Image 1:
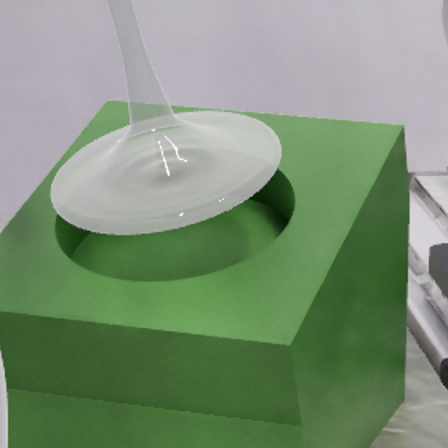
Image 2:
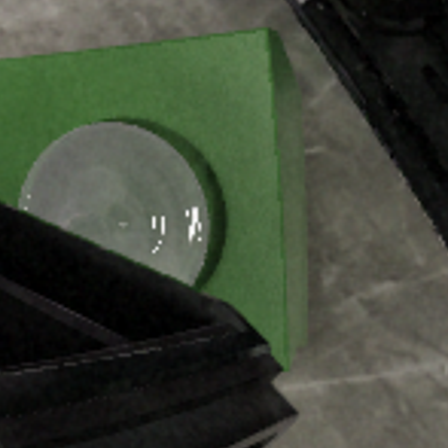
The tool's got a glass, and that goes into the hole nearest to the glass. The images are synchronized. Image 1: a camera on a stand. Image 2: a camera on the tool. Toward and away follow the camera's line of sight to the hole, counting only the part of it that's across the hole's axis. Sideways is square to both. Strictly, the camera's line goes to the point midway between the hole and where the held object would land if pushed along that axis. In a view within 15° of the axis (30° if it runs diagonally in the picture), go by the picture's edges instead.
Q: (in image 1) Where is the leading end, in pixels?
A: (168, 177)

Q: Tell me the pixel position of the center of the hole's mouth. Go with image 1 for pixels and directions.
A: (175, 210)

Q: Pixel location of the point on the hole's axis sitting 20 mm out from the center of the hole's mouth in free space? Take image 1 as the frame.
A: (164, 154)

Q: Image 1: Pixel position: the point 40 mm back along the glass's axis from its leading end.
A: (133, 53)

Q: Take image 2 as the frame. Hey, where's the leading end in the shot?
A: (111, 225)

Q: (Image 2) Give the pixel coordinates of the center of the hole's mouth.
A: (123, 221)

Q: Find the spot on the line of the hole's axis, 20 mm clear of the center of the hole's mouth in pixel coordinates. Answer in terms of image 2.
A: (104, 231)

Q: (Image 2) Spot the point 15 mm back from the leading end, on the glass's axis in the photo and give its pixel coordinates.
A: (91, 231)

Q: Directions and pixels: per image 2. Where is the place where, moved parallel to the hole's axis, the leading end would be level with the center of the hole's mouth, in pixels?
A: (122, 219)

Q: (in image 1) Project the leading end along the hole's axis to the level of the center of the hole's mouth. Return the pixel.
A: (174, 209)

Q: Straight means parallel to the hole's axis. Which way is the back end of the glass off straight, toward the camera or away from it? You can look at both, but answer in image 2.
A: Away from the camera, by 4.6°.

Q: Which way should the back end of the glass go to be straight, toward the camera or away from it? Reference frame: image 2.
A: Toward the camera, by 4.6°.

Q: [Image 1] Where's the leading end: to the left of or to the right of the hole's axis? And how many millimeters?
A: 0 mm
